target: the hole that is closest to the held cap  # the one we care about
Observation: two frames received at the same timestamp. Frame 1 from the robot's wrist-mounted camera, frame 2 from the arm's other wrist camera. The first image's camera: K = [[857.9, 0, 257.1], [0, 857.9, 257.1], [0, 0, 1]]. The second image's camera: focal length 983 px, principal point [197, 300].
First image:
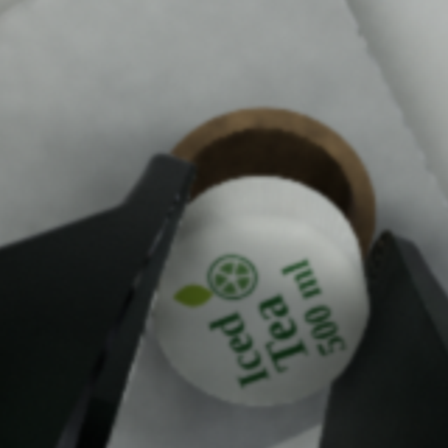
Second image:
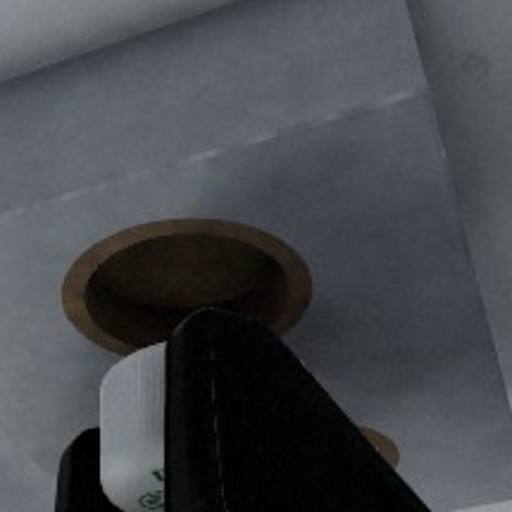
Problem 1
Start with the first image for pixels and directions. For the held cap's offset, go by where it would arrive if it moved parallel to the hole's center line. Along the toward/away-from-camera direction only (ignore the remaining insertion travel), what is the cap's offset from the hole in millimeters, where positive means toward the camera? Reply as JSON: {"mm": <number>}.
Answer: {"mm": -2.2}
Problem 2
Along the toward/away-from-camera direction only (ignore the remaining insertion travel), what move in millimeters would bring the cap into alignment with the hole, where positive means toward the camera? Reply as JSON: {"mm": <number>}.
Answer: {"mm": 2.2}
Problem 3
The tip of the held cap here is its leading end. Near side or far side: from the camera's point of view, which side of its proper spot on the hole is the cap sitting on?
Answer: Far side
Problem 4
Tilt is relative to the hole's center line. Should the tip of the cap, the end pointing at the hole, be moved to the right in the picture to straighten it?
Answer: No
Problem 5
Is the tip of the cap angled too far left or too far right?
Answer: Too far right
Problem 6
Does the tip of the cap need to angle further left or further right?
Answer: Further left
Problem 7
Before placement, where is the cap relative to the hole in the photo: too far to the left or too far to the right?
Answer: It's too far to the left.
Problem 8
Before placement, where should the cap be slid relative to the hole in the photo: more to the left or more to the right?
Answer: It should be slid more to the right.
